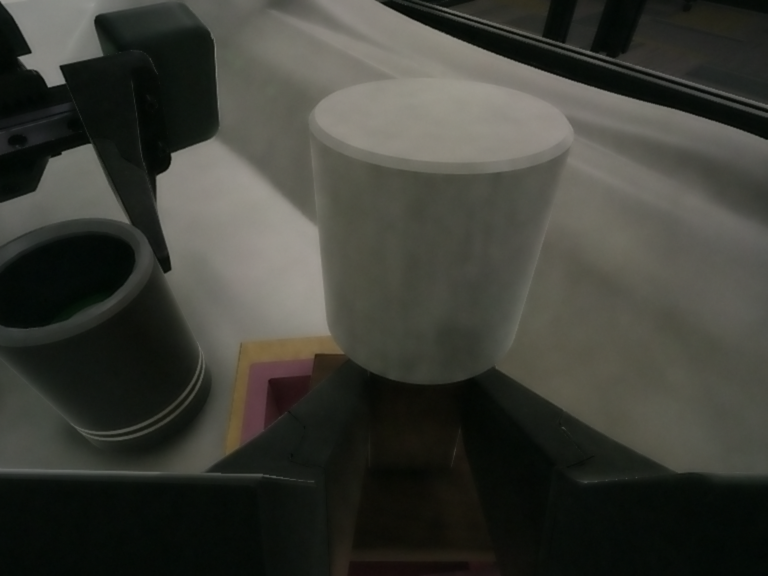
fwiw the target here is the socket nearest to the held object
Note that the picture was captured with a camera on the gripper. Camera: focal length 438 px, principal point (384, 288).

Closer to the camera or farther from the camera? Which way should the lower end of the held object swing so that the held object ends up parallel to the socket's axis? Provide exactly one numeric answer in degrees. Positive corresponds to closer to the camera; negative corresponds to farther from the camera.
-7
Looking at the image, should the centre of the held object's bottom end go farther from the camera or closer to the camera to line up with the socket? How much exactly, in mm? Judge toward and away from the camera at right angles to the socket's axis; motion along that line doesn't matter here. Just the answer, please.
closer, 1.6 mm
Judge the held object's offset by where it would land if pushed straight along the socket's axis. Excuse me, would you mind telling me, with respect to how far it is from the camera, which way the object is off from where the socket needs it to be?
Too far from the camera
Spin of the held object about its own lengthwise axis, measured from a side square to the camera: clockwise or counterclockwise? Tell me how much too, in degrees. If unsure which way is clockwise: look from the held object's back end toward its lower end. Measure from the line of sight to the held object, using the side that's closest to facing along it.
counterclockwise, 8°
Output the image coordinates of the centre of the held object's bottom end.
(407, 447)
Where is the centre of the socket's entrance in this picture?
(364, 459)
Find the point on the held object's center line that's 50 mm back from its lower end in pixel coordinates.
(418, 325)
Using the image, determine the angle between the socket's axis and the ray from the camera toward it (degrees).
22°
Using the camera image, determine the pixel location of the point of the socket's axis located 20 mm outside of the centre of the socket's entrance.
(363, 428)
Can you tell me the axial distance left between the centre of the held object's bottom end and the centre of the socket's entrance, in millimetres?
5.8 mm
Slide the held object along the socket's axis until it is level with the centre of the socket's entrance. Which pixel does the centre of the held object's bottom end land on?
(406, 455)
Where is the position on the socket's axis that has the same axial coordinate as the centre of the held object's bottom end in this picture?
(364, 451)
